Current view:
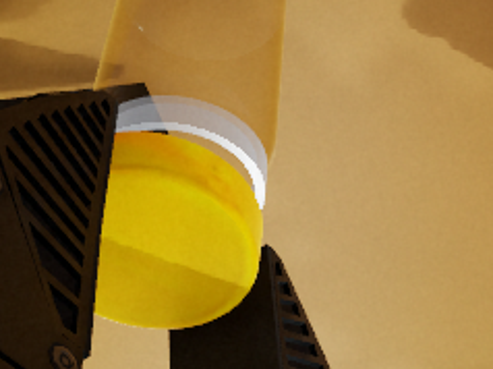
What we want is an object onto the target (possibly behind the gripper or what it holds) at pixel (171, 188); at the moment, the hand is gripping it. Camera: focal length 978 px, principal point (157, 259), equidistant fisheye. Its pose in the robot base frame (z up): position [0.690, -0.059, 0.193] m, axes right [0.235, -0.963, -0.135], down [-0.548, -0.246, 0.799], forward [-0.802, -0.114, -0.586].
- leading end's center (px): (151, 214)
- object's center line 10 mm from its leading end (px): (142, 251)
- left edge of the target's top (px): (78, 172)
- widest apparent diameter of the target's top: 188 px
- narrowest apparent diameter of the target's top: 121 px
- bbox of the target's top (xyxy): [78, 121, 265, 245]
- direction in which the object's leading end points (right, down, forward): [0.16, -0.72, 0.68]
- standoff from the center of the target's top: 9.1 mm
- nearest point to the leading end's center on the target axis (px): (165, 222)
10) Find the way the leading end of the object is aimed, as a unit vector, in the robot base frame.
[-0.11, -0.05, -0.99]
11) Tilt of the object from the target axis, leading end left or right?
right
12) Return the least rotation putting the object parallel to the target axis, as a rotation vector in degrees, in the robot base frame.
[3, -6, 0]
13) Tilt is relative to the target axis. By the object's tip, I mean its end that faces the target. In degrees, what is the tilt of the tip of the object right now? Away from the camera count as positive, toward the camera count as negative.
+7°
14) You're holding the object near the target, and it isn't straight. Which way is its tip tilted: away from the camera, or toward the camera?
away
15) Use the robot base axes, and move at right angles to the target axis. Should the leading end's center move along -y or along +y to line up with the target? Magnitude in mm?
3.3 mm -y
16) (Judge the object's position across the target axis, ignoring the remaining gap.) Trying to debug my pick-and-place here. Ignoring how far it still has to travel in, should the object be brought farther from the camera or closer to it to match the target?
Farther
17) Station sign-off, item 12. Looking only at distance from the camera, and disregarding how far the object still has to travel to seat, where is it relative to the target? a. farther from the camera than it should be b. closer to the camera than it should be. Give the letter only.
b
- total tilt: 7 degrees
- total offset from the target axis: 3.5 mm
